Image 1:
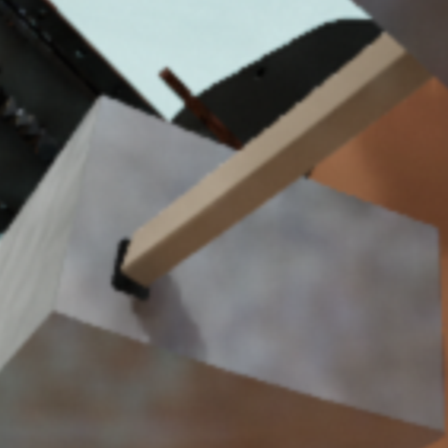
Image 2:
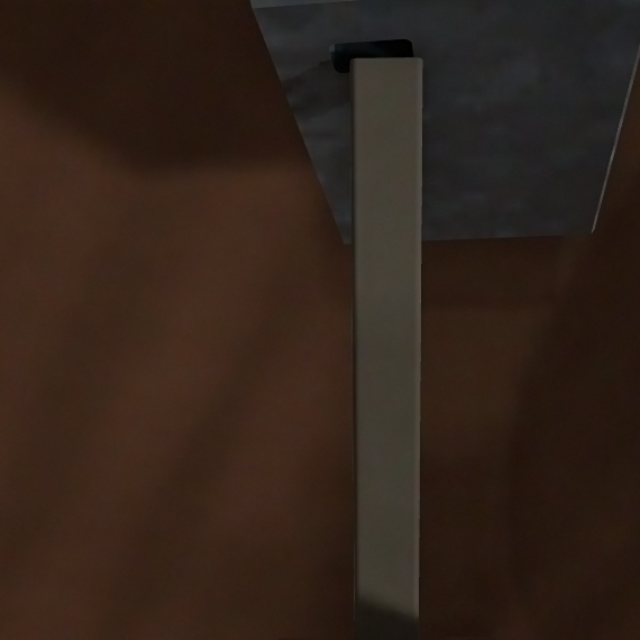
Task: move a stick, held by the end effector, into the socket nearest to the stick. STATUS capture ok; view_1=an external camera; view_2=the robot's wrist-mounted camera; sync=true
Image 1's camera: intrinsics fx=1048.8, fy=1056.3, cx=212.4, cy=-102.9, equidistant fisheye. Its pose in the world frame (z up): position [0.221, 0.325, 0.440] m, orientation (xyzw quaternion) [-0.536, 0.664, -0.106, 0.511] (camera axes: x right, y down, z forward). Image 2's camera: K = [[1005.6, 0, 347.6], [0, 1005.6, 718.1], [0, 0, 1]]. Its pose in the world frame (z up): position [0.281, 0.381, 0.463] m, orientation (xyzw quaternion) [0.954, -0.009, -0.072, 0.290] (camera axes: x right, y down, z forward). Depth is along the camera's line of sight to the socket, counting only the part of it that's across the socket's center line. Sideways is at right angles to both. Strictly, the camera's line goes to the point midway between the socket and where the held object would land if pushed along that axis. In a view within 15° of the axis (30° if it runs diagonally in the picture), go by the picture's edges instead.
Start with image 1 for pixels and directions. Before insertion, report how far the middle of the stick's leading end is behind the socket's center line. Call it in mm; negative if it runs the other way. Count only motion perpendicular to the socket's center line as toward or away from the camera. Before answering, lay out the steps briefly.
Image 1: leading end at (141, 258), socket at (133, 268)
Image 2: leading end at (385, 66), socket at (372, 56)
Let g be the gap along the axis, d the offset away from image 1's camera, and s the offset to the right in image 1
s ≈ -0.1 mm
In image 1 it looks 1.1 mm out along the axis: 0.59 g + 0.8 d = 1.1
In image 2 it looks 0.6 mm out along the axis: 0.89 g + 0.16 d + 0.44 s = 0.6
Solving: g = 0.5 mm, d = 1.0 mm
Answer: 1.0
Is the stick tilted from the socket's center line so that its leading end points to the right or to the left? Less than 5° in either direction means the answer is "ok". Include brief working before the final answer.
Leading end at (141, 258)
30 mm back along its center line: (361, 92)
If it were straight, that would be at (313, 68)
The difference has a component of 52.5 px to the right
At about 13.83 px/mm, that's 52.5 / 13.83 = 3.8 mm
Its back end leans asin(3.8 / 30) = 7° that way, so its leading end points to the left
Answer: Left
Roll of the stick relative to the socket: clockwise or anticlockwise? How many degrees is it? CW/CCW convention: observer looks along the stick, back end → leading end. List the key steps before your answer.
Across its leading end, its midline runs from (127, 250) to (154, 267)
Matched to the socket, that would run from (127, 252) to (154, 265)
So it's rolled about 8° clockwise
Answer: Clockwise, 8°
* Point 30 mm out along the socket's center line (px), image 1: (305, 80)
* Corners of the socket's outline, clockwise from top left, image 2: (327, 44), (411, 38), (415, 68), (335, 73)
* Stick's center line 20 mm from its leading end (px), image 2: (385, 368)
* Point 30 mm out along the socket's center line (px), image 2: (366, 495)
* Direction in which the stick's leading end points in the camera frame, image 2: [-0.01, -0.97, -0.24]
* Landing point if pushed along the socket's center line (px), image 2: (385, 58)
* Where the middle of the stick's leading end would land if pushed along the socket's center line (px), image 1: (138, 261)
